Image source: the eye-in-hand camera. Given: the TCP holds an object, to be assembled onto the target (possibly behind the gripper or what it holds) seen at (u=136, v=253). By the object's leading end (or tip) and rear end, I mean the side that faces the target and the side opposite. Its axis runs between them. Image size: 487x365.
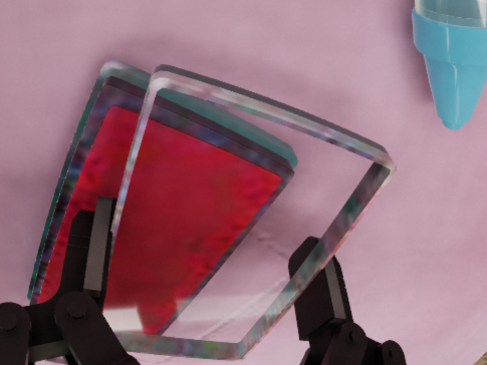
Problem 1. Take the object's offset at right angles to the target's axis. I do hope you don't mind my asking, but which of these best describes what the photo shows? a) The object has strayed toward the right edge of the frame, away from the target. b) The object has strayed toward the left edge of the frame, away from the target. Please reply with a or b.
a
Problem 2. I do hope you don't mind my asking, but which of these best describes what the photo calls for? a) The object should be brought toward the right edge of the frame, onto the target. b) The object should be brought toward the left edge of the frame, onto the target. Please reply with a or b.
b
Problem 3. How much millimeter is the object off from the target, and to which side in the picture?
29.5 mm to the right
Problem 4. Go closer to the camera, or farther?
Farther.
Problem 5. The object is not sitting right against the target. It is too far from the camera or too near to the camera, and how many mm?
Too near to the camera, by 7.5 mm.
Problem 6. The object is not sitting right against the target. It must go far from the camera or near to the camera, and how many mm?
Far from the camera, by 7.5 mm.
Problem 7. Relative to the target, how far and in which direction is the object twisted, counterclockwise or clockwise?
It's twisted 10° counterclockwise.
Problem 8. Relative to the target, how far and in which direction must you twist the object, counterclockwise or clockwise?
Twist it 10° clockwise.
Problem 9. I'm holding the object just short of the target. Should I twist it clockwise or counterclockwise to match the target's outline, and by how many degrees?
Clockwise, 10 degrees.
